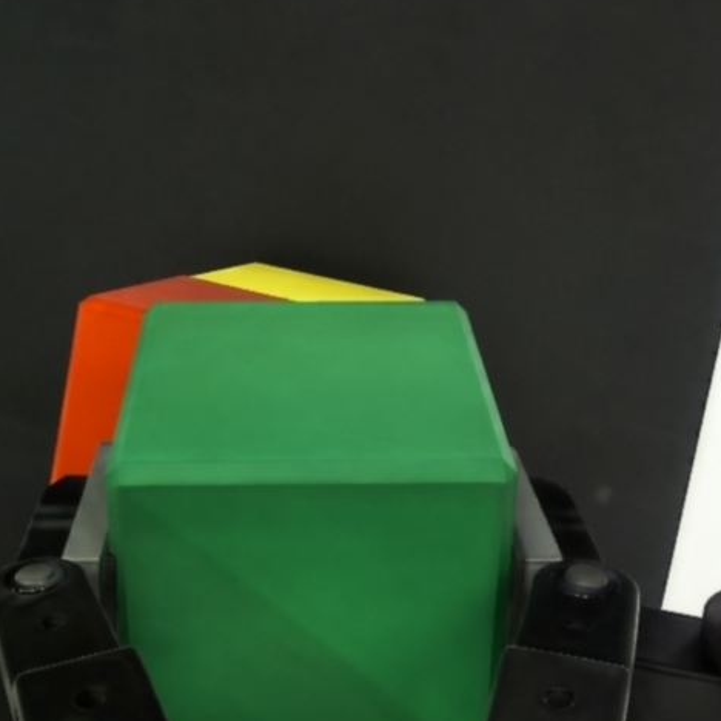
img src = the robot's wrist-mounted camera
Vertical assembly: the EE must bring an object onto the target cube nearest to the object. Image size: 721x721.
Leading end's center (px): (305, 434)
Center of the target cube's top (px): (176, 455)
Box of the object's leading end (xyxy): [147, 298, 464, 559]
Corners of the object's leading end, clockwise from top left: (147, 298), (464, 298), (447, 555), (160, 559)
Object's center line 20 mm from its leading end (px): (308, 504)
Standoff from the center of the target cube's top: 17.1 mm
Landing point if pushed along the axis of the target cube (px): (333, 414)
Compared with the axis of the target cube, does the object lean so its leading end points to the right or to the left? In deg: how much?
17° left
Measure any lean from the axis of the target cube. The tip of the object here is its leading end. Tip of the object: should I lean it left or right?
Right.
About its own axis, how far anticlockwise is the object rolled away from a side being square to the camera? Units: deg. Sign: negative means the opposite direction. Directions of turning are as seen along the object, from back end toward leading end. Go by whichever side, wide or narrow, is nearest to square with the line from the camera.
-2
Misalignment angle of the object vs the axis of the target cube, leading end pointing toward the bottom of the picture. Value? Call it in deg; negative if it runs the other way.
-19
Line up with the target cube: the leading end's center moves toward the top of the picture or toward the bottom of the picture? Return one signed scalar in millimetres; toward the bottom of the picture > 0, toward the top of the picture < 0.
9.1
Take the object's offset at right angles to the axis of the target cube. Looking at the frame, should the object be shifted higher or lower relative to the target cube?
Lower
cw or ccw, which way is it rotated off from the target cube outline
ccw
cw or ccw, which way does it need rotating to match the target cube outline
cw
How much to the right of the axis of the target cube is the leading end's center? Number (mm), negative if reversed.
29.8
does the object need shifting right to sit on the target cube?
no
